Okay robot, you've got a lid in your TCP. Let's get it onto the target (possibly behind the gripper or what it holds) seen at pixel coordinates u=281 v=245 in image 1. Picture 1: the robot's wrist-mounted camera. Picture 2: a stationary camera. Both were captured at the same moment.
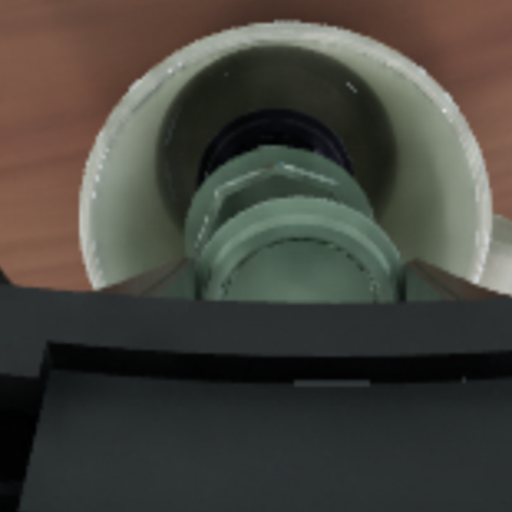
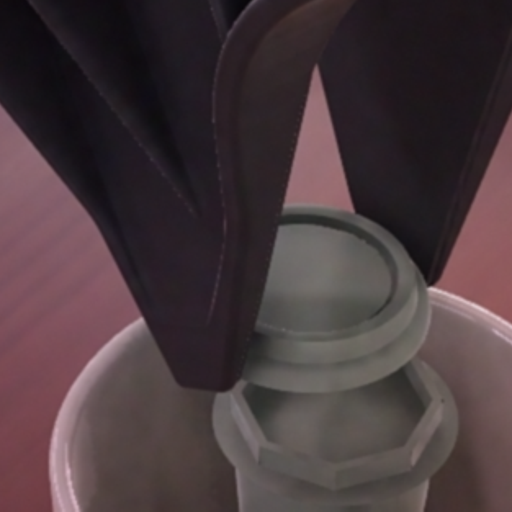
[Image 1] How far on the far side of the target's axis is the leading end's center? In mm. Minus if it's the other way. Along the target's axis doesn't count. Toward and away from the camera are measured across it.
+5.2
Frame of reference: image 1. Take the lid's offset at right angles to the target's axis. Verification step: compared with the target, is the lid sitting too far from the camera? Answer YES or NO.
YES
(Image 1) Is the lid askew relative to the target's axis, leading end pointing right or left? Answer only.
right
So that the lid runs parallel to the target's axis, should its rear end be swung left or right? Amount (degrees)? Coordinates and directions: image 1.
right, 3°
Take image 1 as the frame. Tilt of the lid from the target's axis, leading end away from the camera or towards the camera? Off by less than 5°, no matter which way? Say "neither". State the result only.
neither
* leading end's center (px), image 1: [299, 297]
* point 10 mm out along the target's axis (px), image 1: [283, 261]
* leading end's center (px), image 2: [303, 310]
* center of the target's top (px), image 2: [336, 396]
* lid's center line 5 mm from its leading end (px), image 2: [305, 283]
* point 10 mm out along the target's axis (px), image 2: [338, 345]
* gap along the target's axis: 14.8 mm
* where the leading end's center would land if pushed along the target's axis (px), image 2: [300, 385]
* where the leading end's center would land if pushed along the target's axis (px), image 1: [295, 270]
